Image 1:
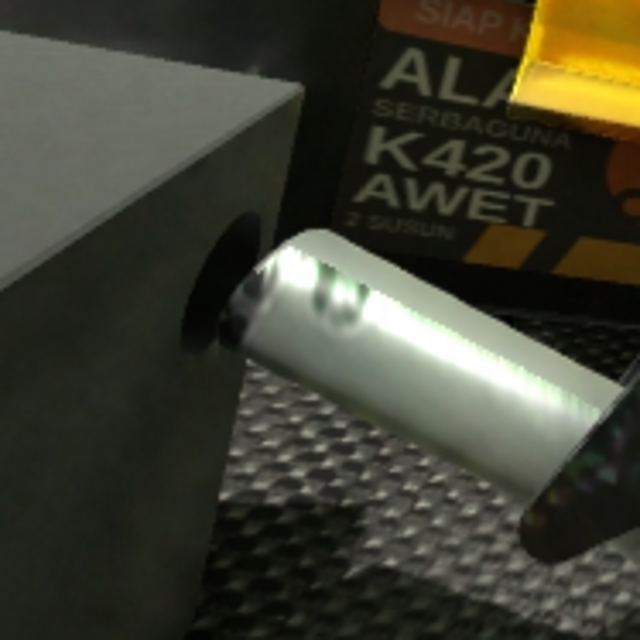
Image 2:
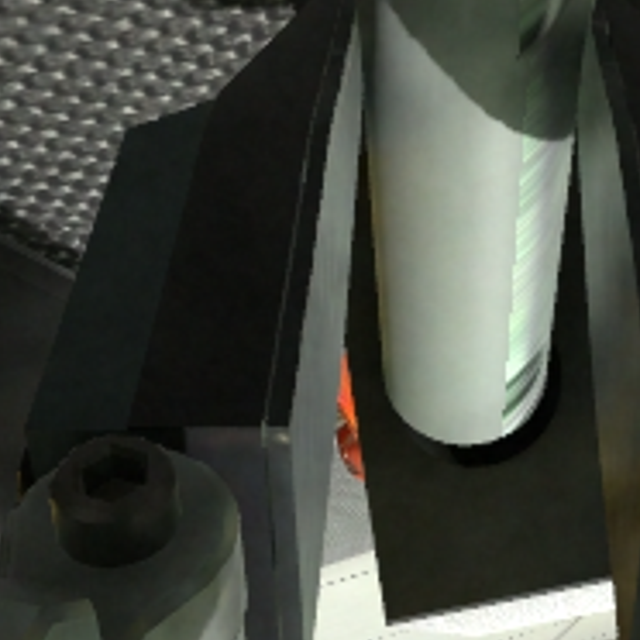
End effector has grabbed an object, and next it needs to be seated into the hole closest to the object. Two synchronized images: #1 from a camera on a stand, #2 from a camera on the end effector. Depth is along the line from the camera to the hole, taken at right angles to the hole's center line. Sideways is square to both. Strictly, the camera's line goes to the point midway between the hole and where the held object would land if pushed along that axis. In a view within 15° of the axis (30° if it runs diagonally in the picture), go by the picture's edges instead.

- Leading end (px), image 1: (271, 282)
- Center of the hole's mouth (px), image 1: (224, 281)
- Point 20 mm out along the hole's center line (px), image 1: (391, 298)
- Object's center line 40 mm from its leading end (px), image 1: (529, 417)
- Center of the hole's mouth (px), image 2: (476, 379)
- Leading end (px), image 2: (464, 374)
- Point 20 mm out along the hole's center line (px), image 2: (430, 343)
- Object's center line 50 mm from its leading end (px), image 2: (470, 83)
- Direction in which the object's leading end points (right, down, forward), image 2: [-0.02, 0.56, 0.83]
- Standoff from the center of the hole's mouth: 5.3 mm
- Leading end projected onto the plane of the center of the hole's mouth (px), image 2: (476, 383)
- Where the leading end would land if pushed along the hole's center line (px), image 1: (225, 278)

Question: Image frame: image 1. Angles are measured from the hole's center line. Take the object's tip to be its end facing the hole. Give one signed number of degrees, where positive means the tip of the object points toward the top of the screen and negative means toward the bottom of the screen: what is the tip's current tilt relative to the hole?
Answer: 21

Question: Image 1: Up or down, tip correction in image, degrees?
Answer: Down 21°

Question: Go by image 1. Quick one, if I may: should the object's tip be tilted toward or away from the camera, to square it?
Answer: Toward

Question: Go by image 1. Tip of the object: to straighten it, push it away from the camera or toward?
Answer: Toward

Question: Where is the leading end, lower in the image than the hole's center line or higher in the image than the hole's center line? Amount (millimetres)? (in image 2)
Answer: Lower, 0.4 mm

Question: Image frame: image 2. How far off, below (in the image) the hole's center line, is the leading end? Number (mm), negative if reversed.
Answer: 0.4

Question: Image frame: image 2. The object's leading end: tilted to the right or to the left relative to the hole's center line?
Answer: Left
